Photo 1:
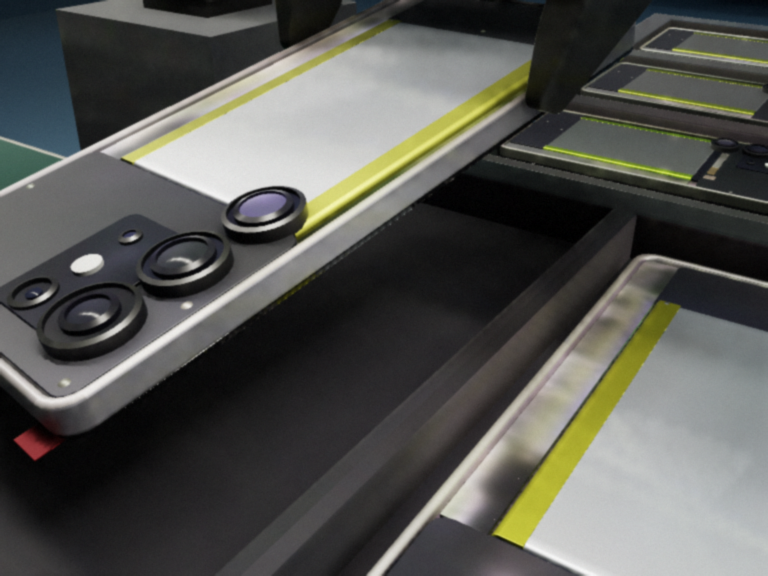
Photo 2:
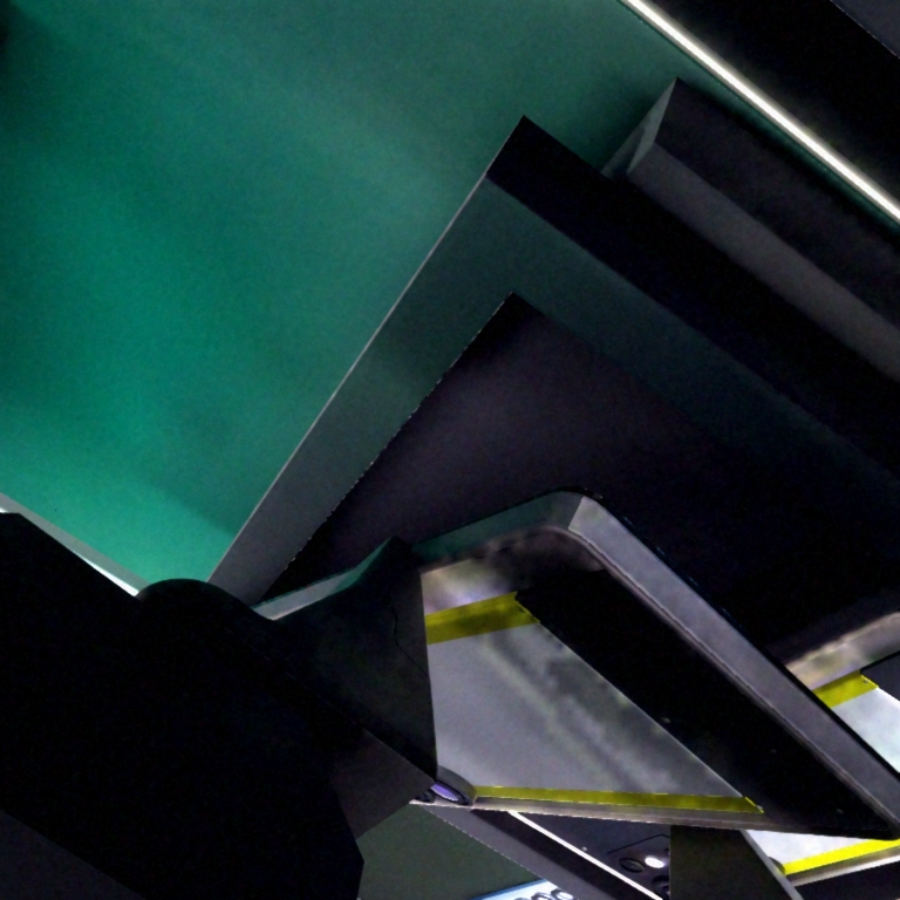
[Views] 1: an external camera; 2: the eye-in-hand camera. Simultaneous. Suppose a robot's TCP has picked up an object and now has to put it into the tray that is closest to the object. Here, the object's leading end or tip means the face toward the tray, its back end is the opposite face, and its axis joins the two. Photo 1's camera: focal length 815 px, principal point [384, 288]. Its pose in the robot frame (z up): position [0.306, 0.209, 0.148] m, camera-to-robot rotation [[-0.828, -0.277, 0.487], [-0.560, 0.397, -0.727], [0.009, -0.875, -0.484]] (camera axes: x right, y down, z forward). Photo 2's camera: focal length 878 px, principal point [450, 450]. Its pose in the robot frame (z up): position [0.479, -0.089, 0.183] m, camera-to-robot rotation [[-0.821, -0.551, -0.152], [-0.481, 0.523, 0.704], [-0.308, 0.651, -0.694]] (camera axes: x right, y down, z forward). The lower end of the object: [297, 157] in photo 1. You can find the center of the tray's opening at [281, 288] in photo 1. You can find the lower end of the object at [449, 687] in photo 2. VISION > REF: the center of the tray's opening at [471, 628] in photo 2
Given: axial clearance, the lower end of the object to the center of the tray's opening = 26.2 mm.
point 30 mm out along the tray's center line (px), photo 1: [274, 163]
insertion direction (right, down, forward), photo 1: [-0.01, 0.88, 0.48]
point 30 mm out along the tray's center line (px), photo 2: [433, 732]
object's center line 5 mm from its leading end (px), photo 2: [438, 707]
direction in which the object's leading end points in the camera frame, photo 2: [0.44, -0.71, 0.55]
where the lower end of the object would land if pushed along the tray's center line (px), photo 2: [483, 595]
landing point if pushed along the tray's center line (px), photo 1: [302, 260]

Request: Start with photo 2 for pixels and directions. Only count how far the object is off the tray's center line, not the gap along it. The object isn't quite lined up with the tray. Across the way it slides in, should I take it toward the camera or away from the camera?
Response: away

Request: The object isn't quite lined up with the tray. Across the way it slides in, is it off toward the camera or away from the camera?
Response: toward

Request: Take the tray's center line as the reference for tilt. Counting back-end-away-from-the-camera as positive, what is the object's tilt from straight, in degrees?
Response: 10 degrees

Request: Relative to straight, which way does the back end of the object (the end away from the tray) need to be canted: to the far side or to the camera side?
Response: Camera side

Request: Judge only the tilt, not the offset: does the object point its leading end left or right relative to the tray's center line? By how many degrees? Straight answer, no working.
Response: right, 7°

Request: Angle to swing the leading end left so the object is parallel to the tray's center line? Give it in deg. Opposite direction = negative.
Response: 7

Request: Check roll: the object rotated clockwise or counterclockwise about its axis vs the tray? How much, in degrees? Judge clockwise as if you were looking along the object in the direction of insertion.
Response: clockwise, 10°

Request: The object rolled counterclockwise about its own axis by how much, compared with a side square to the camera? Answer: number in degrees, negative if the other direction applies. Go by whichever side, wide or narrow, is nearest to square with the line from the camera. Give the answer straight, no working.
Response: -26
